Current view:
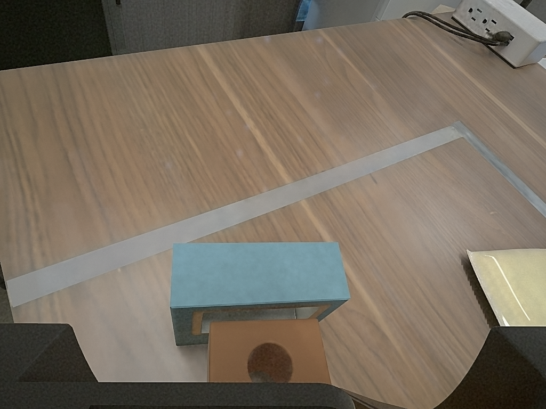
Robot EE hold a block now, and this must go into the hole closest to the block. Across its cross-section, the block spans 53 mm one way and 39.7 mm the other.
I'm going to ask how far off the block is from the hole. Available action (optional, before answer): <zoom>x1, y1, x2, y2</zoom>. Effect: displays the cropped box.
<zoom>150, 159, 400, 409</zoom>
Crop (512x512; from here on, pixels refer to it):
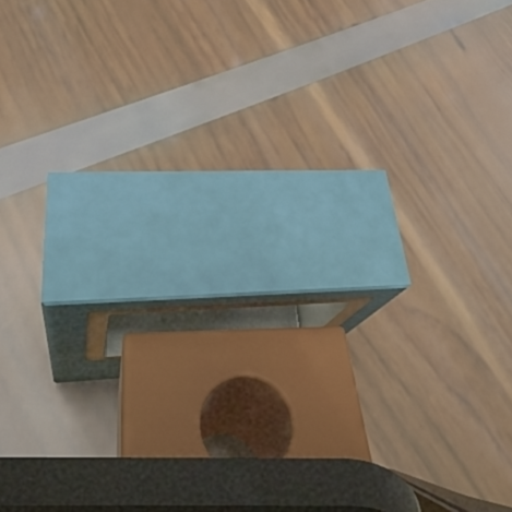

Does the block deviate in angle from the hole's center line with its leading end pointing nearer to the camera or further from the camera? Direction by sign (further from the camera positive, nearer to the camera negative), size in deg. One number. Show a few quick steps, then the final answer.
If it were straight, the block would be seen about 80° from end-on
It's seen about 68° from end-on
Its back end leans 80 - 68 = 12° nearer to the camera, so its leading end points further from the camera
Answer: 12

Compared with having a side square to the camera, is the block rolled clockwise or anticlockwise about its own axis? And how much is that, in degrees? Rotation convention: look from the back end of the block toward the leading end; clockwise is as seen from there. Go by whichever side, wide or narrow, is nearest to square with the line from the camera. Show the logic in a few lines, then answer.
Across its leading end, its midline runs from (120, 366) to (324, 358)
Square to the camera, that would run from (121, 374) to (327, 351)
So it's rolled about 10° clockwise
Answer: 10° clockwise

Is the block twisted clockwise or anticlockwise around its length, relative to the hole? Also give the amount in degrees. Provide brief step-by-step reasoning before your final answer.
Across its leading end, its midline runs from (120, 366) to (324, 358)
Matched to the hole, that would run from (120, 366) to (324, 359)
So it's rolled about 1° anticlockwise
Answer: 1° anticlockwise

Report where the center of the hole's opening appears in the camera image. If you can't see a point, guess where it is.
(219, 331)

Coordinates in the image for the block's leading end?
(225, 362)

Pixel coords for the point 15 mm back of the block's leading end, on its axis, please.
(230, 424)

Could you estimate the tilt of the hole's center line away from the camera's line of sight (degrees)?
78

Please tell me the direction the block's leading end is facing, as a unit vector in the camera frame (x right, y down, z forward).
[-0.11, -0.73, 0.68]

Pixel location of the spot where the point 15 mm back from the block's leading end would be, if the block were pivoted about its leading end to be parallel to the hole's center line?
(230, 426)
